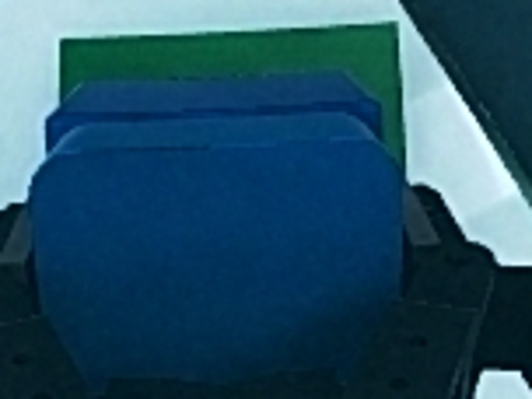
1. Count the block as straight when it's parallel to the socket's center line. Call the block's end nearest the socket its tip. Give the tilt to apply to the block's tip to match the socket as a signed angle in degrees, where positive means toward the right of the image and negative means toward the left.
+7°
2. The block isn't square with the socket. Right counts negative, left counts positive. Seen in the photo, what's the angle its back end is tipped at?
-7°
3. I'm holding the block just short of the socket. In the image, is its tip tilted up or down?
Up
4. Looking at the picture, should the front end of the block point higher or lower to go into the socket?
lower
